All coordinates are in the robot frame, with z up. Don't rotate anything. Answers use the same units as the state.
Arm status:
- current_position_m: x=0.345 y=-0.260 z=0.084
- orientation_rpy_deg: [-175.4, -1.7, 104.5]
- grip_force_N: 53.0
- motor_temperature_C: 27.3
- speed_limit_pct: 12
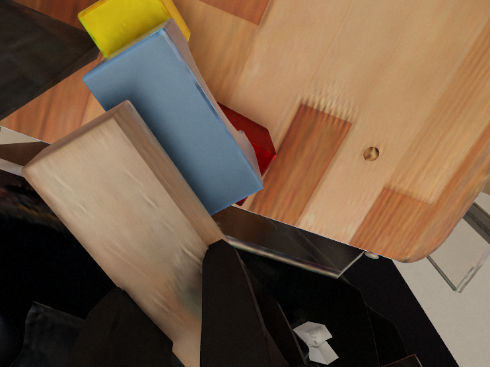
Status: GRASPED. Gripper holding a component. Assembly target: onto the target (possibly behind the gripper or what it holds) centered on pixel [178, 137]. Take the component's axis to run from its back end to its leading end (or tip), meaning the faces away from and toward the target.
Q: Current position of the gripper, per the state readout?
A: x=0.345 y=-0.260 z=0.084
